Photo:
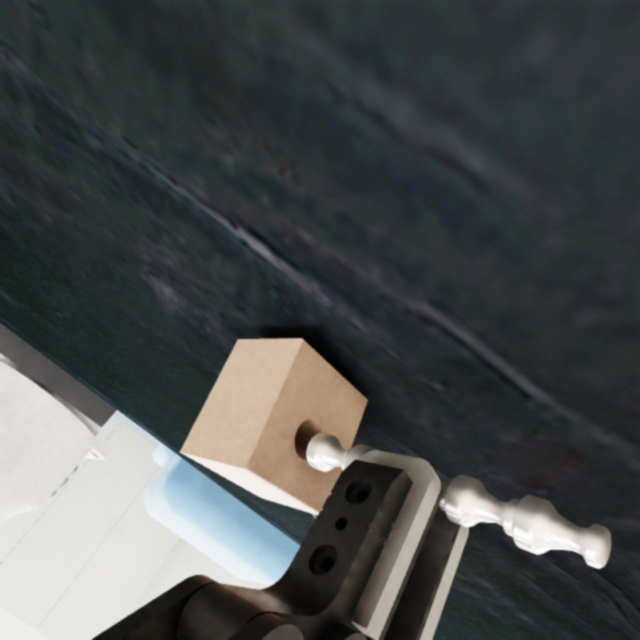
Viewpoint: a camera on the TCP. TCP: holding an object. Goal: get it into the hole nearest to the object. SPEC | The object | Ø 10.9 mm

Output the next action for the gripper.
Swing the object's back end 6° toward the top of the picture and 4° to the far side, pivoting on its leading end. Move the object 3 mm toward the top of the picture and 9 mm to the far side. Then slide it straight in.
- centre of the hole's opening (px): x=308, y=439
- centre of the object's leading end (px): x=319, y=450
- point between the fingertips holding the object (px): x=405, y=510
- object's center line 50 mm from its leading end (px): x=462, y=499
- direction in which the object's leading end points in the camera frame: [-0.67, -0.04, 0.74]
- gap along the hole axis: 13 mm
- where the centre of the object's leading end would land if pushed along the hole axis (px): x=289, y=444
